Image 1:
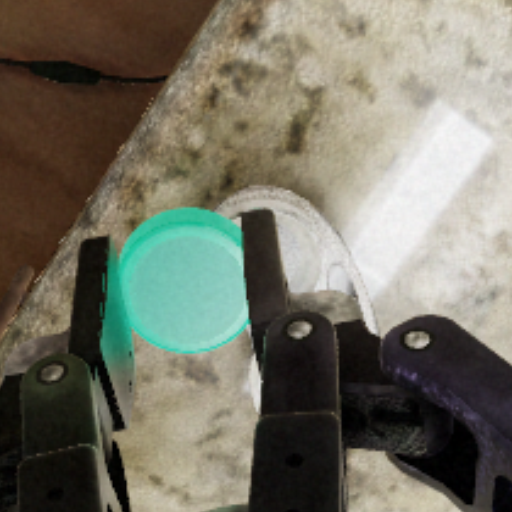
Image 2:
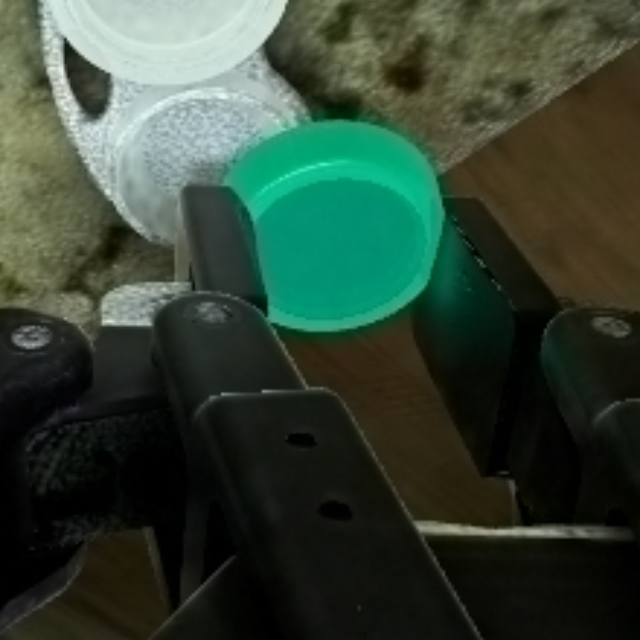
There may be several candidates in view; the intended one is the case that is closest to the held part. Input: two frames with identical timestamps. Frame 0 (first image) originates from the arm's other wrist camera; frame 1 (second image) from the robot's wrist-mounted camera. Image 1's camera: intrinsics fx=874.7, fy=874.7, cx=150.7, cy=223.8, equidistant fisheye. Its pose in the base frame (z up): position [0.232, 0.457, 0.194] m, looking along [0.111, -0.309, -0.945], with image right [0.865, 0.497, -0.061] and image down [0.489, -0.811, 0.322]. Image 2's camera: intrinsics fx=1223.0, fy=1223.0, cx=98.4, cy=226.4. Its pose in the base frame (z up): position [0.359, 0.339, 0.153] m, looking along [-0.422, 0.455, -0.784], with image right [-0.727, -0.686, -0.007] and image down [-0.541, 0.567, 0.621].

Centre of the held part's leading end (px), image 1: [188, 275]
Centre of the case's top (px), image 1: [264, 265]
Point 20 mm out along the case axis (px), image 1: [270, 302]
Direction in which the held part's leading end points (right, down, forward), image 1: [0.06, -0.33, 0.94]
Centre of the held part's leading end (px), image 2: [324, 213]
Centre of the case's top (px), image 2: [205, 175]
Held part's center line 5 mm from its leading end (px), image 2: [330, 235]
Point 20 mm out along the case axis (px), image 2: [215, 267]
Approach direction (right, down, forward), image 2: [0.01, -0.62, 0.78]
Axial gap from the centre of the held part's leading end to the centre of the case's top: 5 mm
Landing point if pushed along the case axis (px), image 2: [320, 193]
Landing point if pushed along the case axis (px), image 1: [189, 267]
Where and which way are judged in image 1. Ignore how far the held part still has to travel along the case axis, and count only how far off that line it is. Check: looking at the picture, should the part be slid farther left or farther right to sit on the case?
Farther right
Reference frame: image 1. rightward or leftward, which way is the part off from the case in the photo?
leftward
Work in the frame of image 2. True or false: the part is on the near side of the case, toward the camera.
False
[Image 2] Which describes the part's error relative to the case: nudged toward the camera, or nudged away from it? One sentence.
It's nudged away from the camera.
